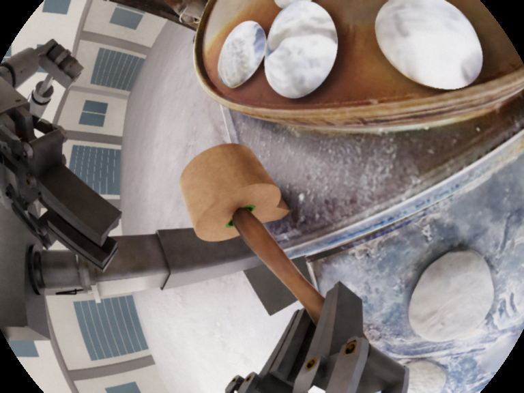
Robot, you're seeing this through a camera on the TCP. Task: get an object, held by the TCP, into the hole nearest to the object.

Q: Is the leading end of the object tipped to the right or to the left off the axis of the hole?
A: Left
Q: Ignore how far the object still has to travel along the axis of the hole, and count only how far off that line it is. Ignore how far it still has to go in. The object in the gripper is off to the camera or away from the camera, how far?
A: To the camera, 14.8 mm.
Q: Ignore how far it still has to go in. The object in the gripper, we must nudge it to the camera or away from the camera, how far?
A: Away from the camera, 14.8 mm.
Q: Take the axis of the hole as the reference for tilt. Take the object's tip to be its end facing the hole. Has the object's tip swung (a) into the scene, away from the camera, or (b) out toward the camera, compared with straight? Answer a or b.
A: b
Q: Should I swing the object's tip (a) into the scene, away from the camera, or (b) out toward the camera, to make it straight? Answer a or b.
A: a
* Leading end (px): (235, 211)
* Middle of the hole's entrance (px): (240, 216)
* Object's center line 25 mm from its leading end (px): (256, 236)
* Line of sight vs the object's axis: 66°
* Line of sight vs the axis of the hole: 65°
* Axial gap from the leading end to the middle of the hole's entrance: 1.1 mm
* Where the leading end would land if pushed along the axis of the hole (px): (235, 210)
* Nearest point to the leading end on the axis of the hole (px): (240, 217)
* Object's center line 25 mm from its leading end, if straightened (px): (250, 239)
